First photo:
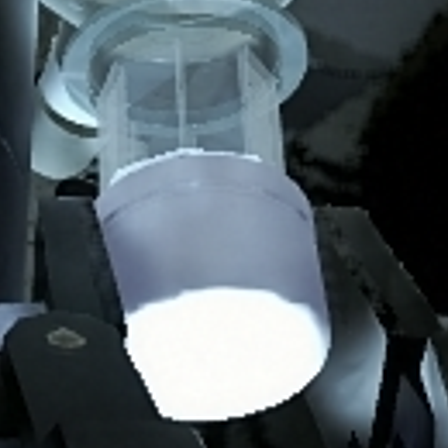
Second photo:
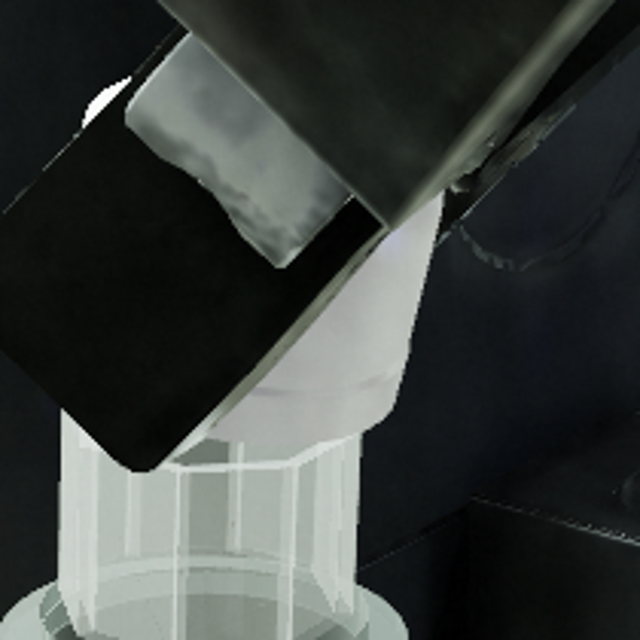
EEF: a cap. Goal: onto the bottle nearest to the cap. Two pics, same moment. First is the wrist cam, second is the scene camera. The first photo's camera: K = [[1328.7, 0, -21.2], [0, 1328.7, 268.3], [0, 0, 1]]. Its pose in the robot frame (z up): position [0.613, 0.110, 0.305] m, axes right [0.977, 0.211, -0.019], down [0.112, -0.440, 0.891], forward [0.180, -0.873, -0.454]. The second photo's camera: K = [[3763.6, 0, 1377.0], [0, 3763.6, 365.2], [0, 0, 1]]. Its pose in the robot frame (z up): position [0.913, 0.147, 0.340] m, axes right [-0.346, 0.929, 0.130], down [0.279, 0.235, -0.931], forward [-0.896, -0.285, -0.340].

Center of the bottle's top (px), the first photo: [191, 196]
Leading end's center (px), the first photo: [195, 232]
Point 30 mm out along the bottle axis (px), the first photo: [205, 414]
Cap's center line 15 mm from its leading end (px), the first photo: [207, 327]
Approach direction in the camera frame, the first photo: [0.02, -0.89, 0.45]
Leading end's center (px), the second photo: [217, 357]
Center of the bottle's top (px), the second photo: [211, 417]
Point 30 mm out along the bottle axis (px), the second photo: [221, 69]
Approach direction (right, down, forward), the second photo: [-0.13, 0.93, 0.34]
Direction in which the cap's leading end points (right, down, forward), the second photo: [-0.33, 0.87, 0.36]
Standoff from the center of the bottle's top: 5.4 mm
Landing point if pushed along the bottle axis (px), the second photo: [215, 419]
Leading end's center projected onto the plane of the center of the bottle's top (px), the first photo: [193, 195]
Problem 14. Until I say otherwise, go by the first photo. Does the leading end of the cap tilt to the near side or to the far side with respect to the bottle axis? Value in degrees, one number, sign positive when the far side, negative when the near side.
12
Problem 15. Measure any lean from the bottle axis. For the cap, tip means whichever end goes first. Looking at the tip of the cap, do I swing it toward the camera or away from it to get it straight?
Toward
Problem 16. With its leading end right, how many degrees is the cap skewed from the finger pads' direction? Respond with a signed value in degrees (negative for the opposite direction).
0
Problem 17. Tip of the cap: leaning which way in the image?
Left
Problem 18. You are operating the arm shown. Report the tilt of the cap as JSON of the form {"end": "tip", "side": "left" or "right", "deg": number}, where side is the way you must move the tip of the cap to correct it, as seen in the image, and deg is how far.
{"end": "tip", "side": "right", "deg": 3}
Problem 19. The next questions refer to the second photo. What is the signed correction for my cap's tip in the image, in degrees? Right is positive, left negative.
11°
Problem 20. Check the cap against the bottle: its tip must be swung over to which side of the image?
Right
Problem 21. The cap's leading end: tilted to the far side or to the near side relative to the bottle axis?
Far side
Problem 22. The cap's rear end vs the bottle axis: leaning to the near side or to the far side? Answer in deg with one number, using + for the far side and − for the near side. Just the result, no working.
-5
